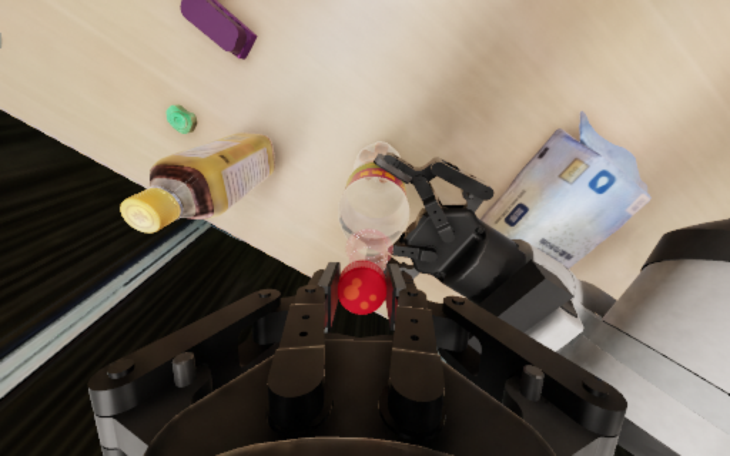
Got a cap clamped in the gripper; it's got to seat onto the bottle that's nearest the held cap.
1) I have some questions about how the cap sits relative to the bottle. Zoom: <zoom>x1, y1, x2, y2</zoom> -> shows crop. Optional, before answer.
<zoom>280, 200, 430, 350</zoom>
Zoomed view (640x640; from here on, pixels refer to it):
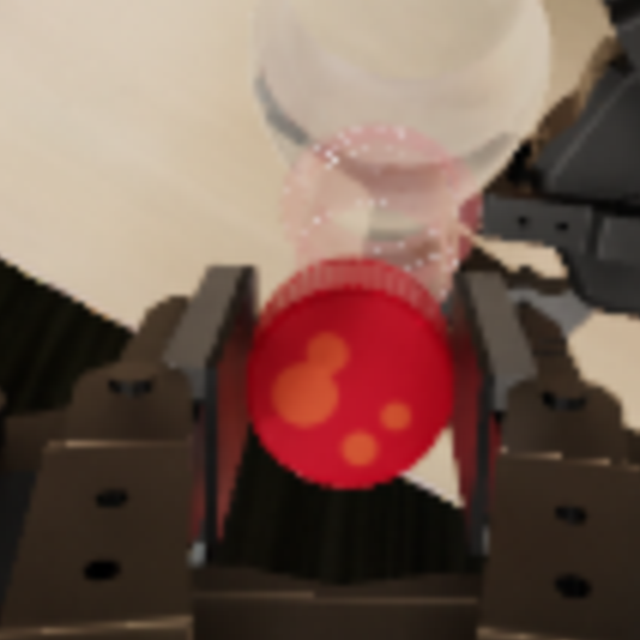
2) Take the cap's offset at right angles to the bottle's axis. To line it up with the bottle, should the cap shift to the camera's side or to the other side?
the camera's side
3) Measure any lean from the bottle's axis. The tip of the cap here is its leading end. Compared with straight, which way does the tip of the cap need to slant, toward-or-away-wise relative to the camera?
Toward the camera
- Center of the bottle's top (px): [374, 267]
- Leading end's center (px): [351, 350]
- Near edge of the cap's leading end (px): [358, 255]
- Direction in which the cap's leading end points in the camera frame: [-0.01, -0.14, 0.99]
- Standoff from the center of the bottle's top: 8.8 mm
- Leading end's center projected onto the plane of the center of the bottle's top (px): [355, 312]
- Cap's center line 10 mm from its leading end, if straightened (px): [346, 398]
